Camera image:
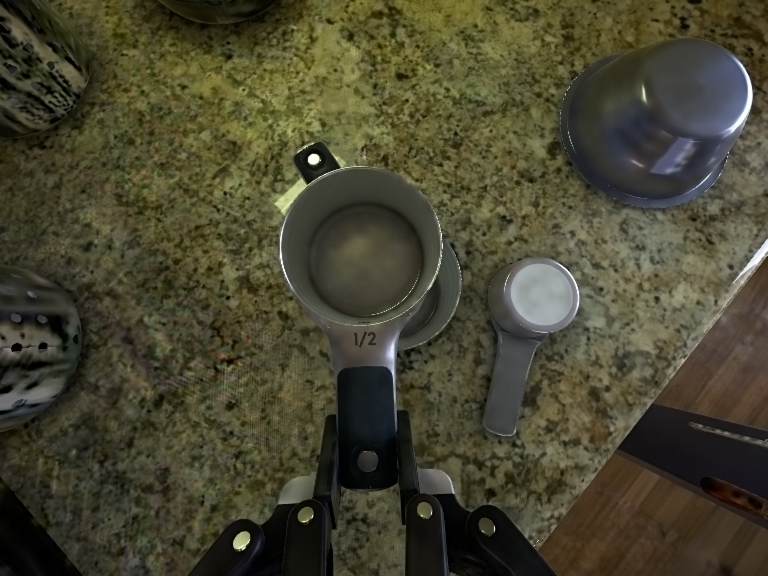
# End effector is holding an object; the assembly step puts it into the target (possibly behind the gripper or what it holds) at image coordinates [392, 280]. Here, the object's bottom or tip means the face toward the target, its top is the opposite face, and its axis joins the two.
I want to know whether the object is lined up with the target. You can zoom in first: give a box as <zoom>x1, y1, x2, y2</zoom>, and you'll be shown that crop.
<zoom>140, 150, 460, 470</zoom>
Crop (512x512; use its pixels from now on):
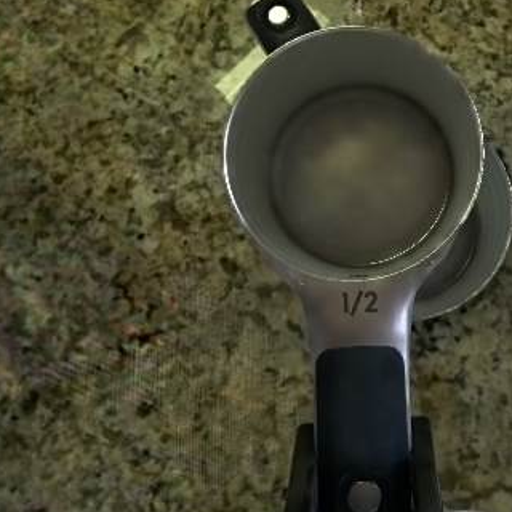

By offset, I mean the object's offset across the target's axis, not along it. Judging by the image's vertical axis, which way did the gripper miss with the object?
Up

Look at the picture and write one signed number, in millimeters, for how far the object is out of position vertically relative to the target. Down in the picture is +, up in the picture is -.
-7 mm

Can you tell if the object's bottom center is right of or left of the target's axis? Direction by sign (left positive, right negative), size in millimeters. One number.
16

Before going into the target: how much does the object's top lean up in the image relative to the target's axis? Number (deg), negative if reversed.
-3

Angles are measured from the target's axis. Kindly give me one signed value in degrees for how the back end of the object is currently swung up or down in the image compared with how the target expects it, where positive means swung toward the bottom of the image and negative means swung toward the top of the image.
+3°

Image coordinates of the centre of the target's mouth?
(403,208)

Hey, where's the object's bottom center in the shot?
(360,174)

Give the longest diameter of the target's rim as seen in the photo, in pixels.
215

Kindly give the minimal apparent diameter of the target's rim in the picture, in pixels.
209

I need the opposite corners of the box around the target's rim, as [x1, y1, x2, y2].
[297, 106, 510, 316]

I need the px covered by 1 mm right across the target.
2.6

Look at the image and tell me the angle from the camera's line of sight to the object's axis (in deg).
11

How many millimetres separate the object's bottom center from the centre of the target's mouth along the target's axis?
Hard to tell from nearly end-on: about 21 to 41 mm. A side view would help.

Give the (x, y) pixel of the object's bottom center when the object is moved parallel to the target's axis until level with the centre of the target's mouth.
(363,190)

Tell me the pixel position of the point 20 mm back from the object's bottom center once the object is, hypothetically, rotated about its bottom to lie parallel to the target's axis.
(356,159)
